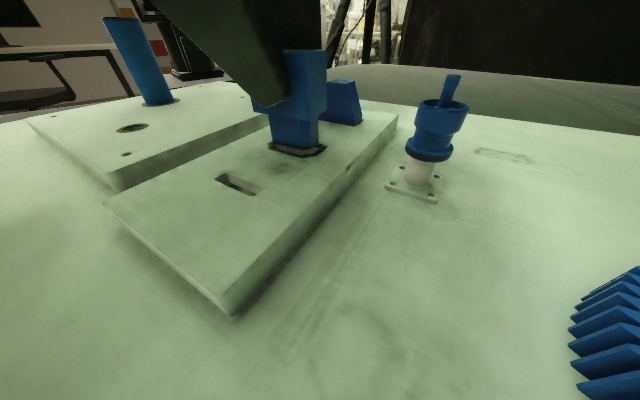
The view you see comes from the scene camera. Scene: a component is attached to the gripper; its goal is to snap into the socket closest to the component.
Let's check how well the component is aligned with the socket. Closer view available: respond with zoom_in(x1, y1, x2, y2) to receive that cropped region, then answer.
zoom_in(190, 20, 380, 210)
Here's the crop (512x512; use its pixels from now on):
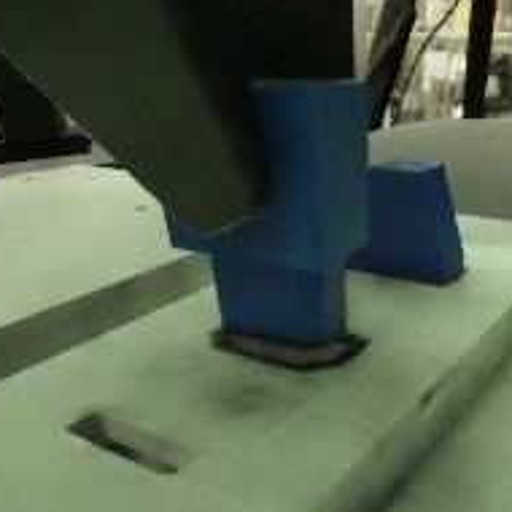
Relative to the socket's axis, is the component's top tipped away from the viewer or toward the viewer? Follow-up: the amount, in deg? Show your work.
If it were straight, the component would be seen about 66° from end-on
It's seen about 66° from end-on
Its top leans 66 - 66 = 0°
So: 0 deg
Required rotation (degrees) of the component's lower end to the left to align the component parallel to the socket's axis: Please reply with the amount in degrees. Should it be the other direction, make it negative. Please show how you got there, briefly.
Lower end at (279, 329)
20 mm back along its center line: (260, 158)
If it were straight, that would be at (261, 158)
The difference has a component of 1.4 px to the left
At about 9.11 px/mm, that's 1.4 / 9.11 = 0.2 mm
Its top leans asin(0.2 / 20) = 1° that way, so its lower end points to the right
So: 1
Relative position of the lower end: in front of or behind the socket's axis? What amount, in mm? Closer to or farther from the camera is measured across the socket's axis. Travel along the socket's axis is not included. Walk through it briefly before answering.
Lower end at (279, 329), socket at (283, 341)
Gap along the axis ≈ 3.8 mm
Pushed straight in, it lands at (282, 355)
Its miss has a component of 14.4 px toward the viewer
Scale that way ≈ 3.12 px/mm
Offset = 14.4 / 3.12 = 4.6 mm
So: In front, 4.6 mm
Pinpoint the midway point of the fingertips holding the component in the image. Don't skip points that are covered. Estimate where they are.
(282, 207)
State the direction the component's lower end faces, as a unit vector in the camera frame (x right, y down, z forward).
[0.02, 0.76, 0.65]
